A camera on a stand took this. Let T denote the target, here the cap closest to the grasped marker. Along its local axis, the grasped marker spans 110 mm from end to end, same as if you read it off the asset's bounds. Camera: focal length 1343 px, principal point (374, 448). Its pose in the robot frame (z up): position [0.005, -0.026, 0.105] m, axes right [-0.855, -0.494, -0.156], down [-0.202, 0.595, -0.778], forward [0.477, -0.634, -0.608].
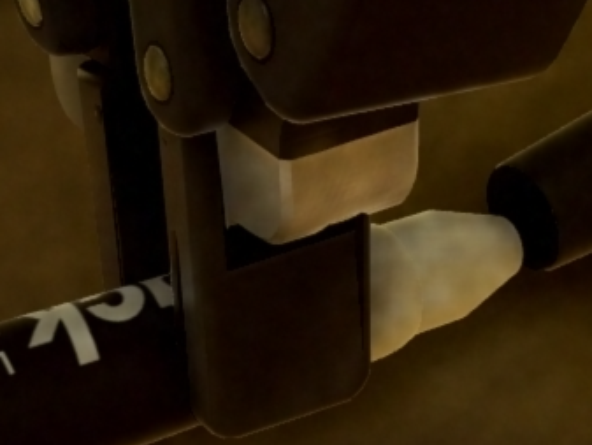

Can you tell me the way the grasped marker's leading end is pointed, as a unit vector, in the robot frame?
[-0.41, -0.90, -0.16]
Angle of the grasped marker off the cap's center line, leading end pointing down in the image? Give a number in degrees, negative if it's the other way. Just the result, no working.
7.3
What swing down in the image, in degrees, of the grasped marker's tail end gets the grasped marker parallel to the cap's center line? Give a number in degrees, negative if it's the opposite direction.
7.3
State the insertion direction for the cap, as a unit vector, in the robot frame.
[-0.43, -0.90, 0.00]
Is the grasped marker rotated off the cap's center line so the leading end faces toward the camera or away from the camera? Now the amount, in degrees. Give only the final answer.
Away, 6.3°
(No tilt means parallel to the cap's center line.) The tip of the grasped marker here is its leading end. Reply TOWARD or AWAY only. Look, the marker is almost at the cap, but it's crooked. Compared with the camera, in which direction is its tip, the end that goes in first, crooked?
AWAY
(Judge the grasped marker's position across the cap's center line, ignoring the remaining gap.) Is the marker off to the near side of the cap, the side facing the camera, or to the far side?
far
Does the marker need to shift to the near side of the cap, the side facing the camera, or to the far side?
near
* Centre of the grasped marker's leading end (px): (503, 245)
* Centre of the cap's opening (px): (523, 218)
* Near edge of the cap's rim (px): (550, 203)
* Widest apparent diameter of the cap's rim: 112 px
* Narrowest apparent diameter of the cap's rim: 59 px
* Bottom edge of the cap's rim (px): (548, 268)
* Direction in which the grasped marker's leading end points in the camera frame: [0.82, -0.32, 0.47]
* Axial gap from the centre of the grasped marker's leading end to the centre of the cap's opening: 2.7 mm
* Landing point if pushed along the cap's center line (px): (518, 237)
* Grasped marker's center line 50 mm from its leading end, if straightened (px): (174, 413)
